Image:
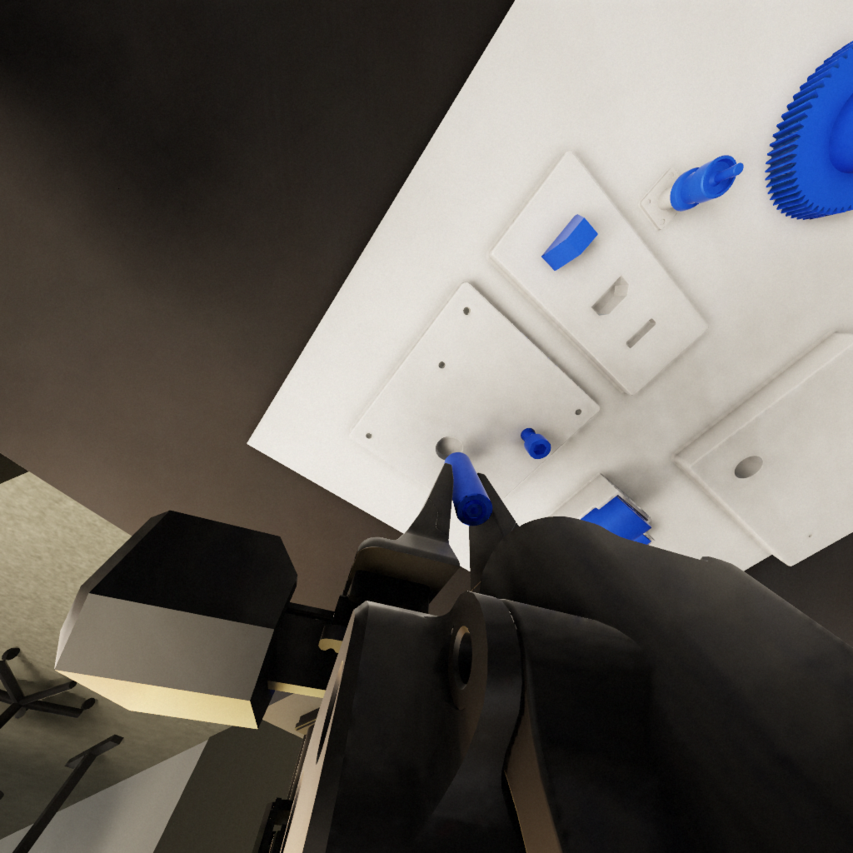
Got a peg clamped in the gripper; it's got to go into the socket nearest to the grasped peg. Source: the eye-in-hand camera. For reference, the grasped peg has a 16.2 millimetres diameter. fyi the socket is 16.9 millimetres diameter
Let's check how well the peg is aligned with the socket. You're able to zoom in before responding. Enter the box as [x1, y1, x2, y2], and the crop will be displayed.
[380, 430, 510, 560]
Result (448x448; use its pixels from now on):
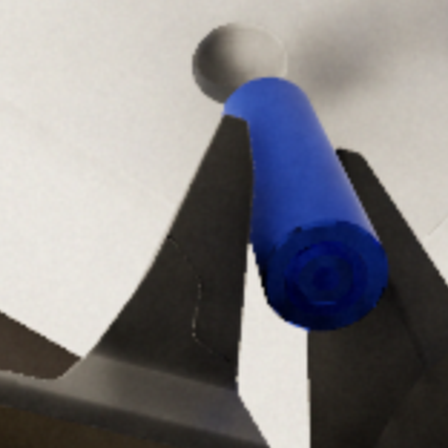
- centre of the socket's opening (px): (239, 65)
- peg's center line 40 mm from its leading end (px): (312, 242)
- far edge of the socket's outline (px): (248, 105)
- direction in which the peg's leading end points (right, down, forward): [-0.05, -0.28, 0.96]
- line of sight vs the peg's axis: 26°
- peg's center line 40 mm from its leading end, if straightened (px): (303, 273)

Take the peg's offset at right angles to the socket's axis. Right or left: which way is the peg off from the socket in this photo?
It's off to the right.

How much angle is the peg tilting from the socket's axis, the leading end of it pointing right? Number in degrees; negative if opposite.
-3

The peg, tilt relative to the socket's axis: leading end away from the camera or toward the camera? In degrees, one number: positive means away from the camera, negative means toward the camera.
7

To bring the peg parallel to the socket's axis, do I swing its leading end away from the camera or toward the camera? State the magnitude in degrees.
toward, 7°

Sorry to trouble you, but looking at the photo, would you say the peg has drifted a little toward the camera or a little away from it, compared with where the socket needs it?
away
